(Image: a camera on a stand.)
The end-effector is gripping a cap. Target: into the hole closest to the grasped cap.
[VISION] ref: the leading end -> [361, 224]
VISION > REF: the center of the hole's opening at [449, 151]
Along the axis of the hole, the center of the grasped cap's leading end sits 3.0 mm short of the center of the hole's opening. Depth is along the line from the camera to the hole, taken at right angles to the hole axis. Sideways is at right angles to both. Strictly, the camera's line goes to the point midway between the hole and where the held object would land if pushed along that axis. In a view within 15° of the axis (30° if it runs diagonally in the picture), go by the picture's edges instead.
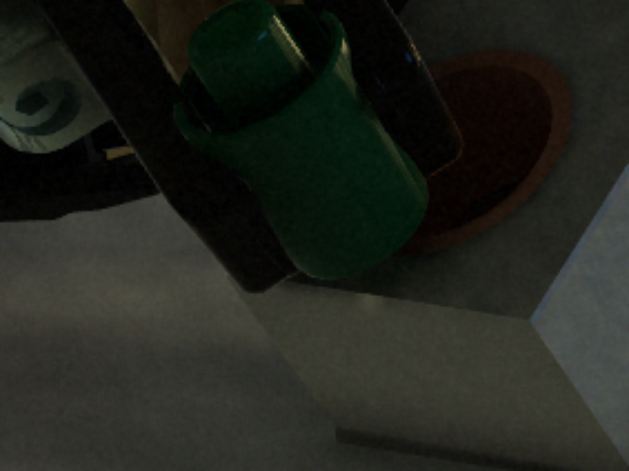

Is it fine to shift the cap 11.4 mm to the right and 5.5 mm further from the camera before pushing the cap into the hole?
Not yet. Tilt the cap's rear end 4° nearer to the camera, pivoting on its leading end. Then make that move, and push it straight in.
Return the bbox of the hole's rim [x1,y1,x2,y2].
[347, 65, 552, 238]
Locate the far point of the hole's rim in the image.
[409, 94]
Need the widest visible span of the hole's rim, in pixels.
228
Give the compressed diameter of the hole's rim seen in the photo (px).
140
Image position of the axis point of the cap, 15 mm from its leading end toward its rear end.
[290, 120]
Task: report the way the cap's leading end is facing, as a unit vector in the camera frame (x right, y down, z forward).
[0.46, 0.68, 0.57]
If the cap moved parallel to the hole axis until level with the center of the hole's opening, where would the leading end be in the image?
[375, 243]
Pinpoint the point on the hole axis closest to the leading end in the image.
[436, 132]
